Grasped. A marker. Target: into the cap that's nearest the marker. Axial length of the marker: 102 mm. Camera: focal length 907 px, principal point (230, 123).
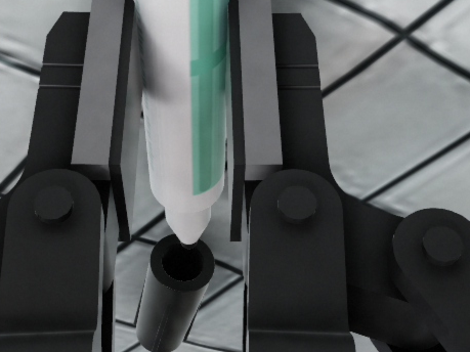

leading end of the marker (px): (189, 241)
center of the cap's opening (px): (182, 261)
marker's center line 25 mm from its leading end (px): (187, 186)
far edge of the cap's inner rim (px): (188, 243)
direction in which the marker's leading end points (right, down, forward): [-0.02, 0.56, 0.82]
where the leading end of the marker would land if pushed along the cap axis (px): (182, 261)
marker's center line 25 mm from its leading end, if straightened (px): (207, 184)
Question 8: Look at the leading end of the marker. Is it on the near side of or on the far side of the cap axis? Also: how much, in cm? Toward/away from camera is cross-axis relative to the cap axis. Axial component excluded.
far side, 0.01 cm
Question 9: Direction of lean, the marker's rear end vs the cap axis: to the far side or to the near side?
near side
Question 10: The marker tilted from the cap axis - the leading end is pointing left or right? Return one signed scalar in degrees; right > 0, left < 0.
9
